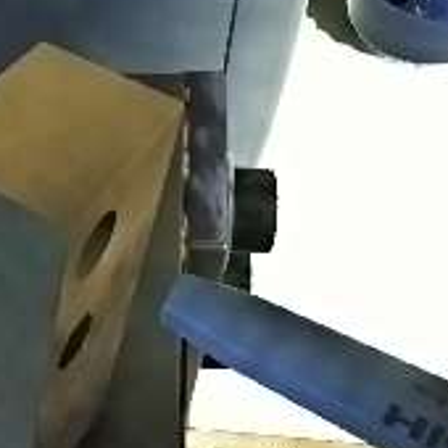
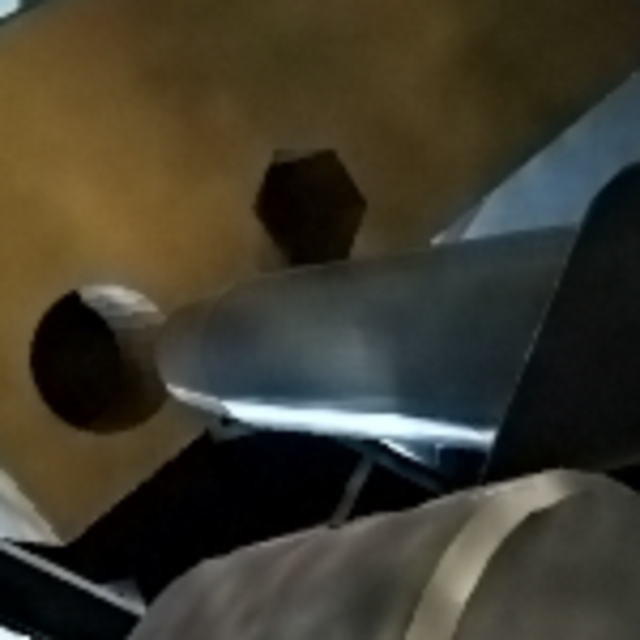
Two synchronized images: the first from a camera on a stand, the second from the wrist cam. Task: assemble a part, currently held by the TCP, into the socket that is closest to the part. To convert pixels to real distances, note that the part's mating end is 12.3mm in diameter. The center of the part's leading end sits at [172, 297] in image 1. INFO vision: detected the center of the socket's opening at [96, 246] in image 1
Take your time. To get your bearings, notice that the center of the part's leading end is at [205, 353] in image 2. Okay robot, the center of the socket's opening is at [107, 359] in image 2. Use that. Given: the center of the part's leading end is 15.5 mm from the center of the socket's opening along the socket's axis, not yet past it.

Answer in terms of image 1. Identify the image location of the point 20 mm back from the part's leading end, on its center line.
[287, 353]

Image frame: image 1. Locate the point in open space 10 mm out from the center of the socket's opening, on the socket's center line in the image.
[147, 273]

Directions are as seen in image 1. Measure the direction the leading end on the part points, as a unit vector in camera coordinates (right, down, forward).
[-0.83, -0.41, 0.37]

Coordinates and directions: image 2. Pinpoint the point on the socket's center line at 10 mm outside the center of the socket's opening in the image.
[157, 354]

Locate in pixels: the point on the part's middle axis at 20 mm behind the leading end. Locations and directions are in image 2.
[327, 349]

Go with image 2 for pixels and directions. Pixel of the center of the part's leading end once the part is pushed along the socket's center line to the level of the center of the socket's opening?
[124, 360]

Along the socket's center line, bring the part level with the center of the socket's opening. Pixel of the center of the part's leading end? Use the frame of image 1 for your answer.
[92, 254]

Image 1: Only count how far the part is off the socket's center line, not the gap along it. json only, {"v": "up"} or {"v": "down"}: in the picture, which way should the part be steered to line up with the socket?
{"v": "up"}

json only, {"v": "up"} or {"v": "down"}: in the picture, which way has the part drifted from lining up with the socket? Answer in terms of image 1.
{"v": "down"}

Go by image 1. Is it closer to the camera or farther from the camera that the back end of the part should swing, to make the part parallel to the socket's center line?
Farther

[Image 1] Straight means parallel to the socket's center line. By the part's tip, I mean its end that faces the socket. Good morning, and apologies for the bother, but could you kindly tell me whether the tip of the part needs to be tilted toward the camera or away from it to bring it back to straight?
Toward
